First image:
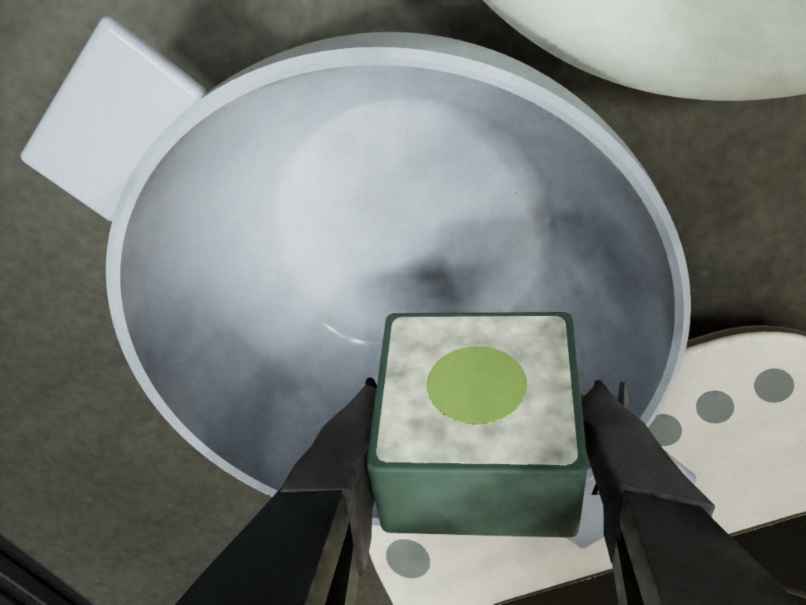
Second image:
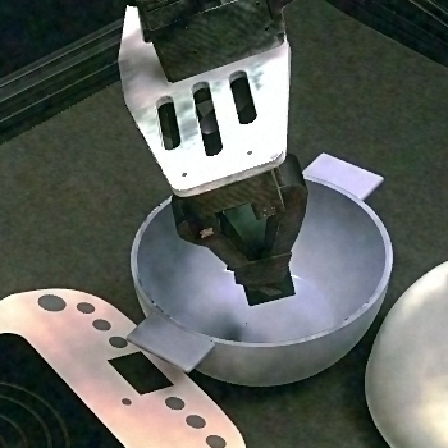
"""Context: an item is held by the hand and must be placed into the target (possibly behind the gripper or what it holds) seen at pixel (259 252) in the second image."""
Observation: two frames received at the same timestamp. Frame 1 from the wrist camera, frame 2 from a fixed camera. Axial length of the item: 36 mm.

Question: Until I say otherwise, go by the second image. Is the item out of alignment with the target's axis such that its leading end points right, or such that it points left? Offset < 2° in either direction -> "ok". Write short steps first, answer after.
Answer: Leading end at x=266, y=275
30 mm back along its center line: x=253, y=228
If it were straight, that would be at x=266, y=226
The difference has a component of 12.7 px left
At about 2.27 px/mm, that's 12.7 / 2.27 = 5.6 mm
Its back end leans asin(5.6 / 30) = 11° that way, so its leading end points right
Answer: right

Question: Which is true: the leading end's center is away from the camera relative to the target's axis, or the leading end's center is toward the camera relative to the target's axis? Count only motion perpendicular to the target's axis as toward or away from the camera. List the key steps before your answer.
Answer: The second image: leading end at x=266, y=275, target at x=259, y=252
The first image: leading end at x=479, y=347, target at x=390, y=339
Let g be the gap along the axis, d the offset away from the second image's camera, and s the offset to the right in the second image
s ≈ 3.0 mm
In the second image it looks -10.6 mm out along the axis: 0.73 g + 0.68 d = -10.6
In the first image it looks 18.2 mm across the axis (right is positive): -1.0 d - 0.06 s = 18.2
Solving: g = 2.6 mm, d = -18.4 mm
Answer: toward

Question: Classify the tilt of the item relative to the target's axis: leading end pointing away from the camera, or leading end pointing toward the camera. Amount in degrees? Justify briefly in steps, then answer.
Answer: Leading end at x=266, y=275
30 mm back along its center line: x=253, y=228
If it were straight, that would be at x=266, y=226
The difference has a component of 1.3 px toward the camera
At about 1.5 px/mm, that's 1.3 / 1.5 = 0.9 mm
Its back end leans asin(0.9 / 30) = 2° that way, so its leading end points away from the camera
Answer: away, 2°
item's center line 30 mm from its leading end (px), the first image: x=477, y=474
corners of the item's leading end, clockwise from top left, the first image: x=386, y=311, x=572, y=310, x=566, y=381, x=396, y=380
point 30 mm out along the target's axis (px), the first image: x=372, y=441
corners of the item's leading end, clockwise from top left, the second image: x=237, y=254, x=282, y=243, x=296, y=296, x=249, y=308
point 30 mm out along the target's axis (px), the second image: x=259, y=203
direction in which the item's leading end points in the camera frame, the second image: [0.31, 0.64, 0.70]
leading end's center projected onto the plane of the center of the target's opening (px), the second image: x=266, y=279
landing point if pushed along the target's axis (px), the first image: x=479, y=339

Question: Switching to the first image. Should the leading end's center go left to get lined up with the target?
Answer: yes
